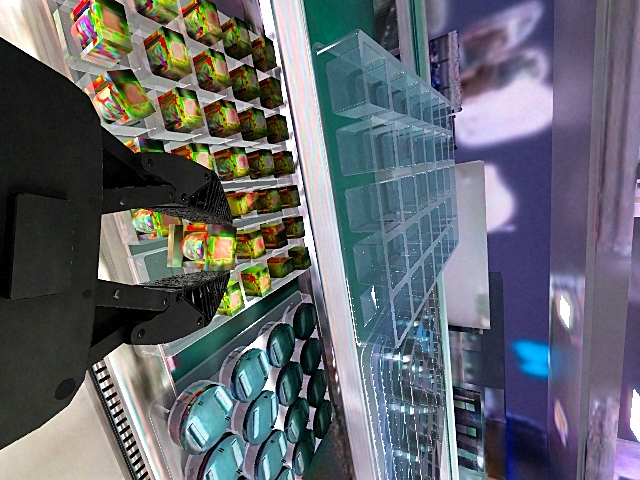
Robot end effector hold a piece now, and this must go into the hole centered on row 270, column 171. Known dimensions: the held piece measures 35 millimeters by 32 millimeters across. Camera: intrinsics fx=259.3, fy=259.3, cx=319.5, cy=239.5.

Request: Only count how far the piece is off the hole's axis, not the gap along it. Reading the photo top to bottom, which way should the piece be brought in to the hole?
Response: Toward the bottom
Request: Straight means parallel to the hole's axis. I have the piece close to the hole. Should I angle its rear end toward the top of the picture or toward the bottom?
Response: Top
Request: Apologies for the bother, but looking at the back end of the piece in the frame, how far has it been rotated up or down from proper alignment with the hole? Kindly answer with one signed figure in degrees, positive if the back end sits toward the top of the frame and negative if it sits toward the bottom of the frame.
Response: -4°
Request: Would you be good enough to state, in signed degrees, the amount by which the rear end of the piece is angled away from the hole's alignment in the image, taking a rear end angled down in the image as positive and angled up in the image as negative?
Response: +4°
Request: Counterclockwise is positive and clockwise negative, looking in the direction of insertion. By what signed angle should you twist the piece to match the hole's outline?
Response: +16°
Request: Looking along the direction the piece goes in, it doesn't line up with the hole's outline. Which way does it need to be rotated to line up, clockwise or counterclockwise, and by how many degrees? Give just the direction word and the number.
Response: counterclockwise 16
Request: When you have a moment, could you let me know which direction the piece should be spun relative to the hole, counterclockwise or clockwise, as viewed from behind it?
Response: Counterclockwise
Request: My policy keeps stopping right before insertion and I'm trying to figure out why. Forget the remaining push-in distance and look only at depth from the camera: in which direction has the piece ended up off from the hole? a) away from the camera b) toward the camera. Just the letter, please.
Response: b
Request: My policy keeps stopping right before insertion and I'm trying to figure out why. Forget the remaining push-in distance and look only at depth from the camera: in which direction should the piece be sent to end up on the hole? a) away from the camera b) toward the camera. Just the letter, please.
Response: a
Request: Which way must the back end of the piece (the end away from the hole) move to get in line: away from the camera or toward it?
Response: Away from the camera
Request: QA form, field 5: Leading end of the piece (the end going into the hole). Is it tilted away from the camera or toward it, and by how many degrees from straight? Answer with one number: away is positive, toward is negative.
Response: 7°
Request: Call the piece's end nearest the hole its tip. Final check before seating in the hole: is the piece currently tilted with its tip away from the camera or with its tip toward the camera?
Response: It is tilted with its tip 7° away from the camera.
